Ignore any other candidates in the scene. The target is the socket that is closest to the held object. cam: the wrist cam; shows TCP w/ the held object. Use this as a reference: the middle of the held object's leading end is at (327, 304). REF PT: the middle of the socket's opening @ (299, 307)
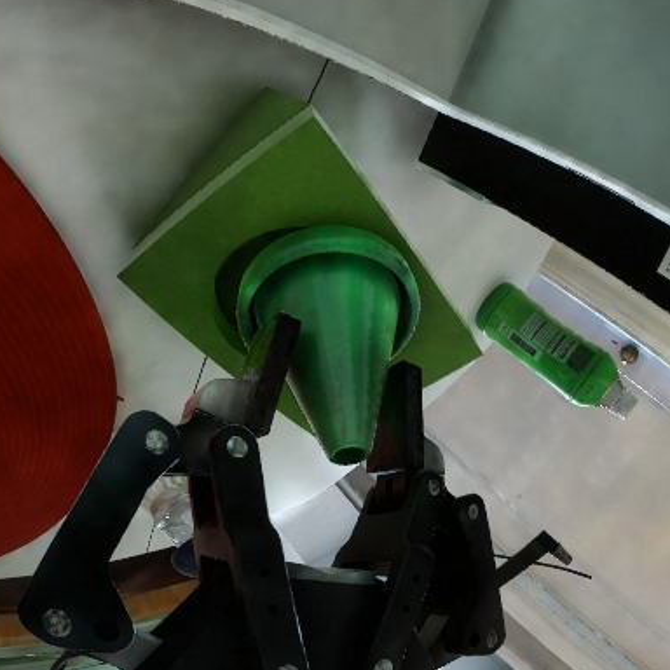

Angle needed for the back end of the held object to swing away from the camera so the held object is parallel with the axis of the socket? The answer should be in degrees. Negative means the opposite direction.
-1
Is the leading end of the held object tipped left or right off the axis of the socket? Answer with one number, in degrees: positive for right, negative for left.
0
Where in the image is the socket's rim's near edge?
(291, 227)
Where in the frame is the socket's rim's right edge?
(387, 299)
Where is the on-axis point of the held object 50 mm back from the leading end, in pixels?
(342, 403)
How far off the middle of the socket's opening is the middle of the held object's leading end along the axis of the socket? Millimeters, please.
0.6 mm
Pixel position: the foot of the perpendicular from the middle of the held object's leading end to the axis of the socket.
(299, 308)
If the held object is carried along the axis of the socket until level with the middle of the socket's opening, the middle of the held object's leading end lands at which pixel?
(327, 303)
